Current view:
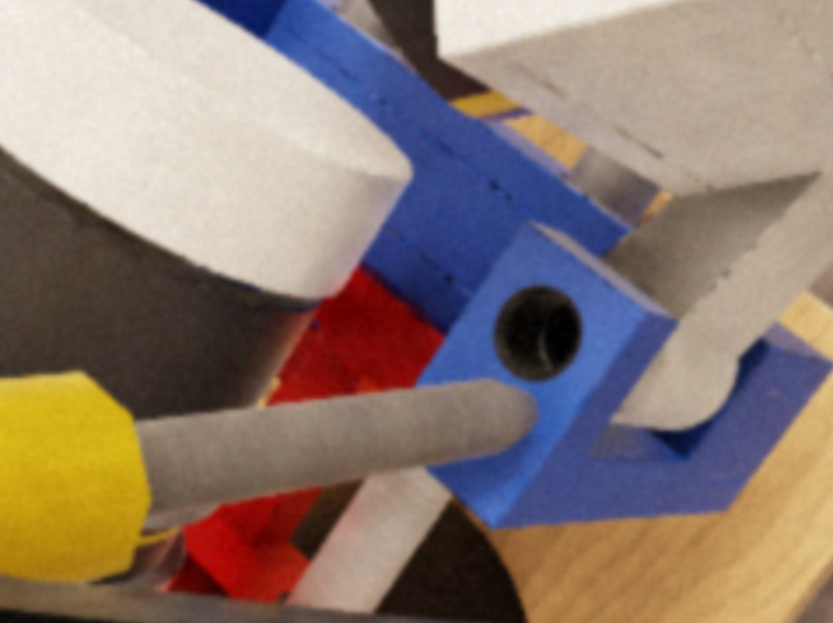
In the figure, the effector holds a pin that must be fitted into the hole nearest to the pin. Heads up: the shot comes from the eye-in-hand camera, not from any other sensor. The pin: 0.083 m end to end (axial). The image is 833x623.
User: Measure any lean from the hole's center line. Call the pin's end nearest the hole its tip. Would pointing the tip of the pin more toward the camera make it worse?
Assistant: Yes
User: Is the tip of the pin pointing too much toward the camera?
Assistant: Yes
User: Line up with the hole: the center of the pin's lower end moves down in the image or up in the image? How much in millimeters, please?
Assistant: 7.6 mm up
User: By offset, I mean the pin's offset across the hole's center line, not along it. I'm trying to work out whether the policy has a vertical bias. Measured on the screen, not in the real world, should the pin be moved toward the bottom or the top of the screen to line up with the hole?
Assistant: Top
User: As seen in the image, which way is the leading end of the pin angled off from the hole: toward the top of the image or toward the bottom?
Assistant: top
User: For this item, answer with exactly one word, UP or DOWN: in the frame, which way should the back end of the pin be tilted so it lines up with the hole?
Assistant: UP
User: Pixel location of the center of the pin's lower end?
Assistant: (522, 411)
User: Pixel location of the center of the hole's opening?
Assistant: (537, 333)
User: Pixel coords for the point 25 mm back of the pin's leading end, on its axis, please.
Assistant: (341, 439)
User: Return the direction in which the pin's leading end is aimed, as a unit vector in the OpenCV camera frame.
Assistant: [0.66, -0.10, 0.75]
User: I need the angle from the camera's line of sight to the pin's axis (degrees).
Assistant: 37
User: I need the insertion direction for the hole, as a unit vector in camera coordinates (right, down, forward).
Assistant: [0.49, 0.02, 0.87]
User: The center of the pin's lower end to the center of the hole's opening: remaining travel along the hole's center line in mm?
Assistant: 1.5 mm
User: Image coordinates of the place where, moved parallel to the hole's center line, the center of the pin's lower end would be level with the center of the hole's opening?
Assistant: (529, 411)
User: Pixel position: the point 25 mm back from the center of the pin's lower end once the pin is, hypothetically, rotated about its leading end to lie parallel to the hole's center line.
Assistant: (389, 402)
